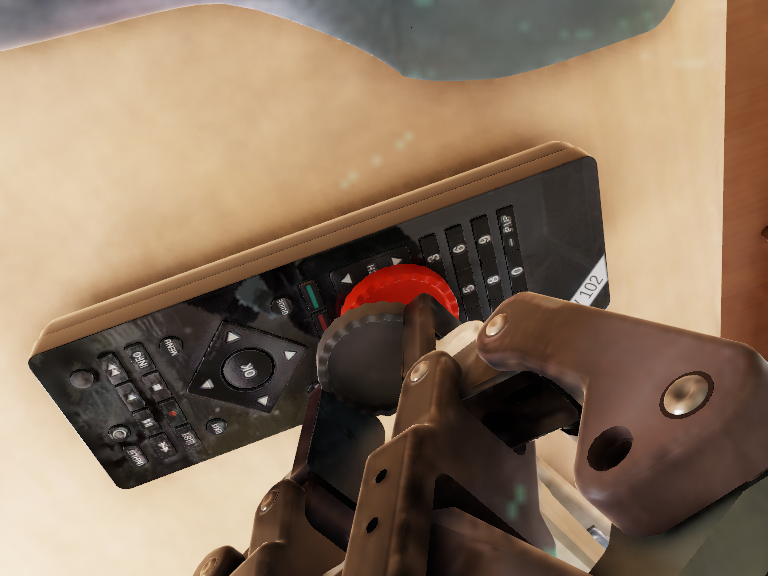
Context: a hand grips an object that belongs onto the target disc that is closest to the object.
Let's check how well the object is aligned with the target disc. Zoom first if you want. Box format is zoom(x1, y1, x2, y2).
zoom(240, 200, 560, 520)
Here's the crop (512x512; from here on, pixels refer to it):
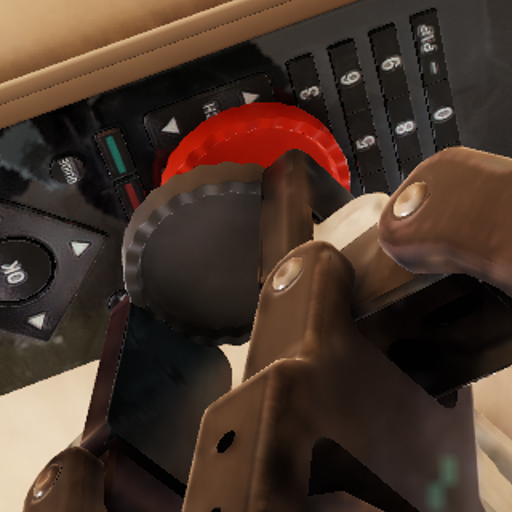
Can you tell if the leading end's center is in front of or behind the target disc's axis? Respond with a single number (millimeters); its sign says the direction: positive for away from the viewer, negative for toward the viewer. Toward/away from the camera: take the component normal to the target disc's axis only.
-3.4
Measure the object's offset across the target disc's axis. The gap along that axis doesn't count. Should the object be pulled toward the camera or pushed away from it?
pushed
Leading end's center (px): (224, 245)
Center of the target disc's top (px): (260, 201)
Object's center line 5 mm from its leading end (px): (227, 264)
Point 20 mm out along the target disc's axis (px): (293, 271)
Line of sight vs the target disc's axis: 37°
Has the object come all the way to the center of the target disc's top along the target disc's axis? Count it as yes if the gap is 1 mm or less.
No
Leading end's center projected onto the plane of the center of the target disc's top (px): (208, 206)
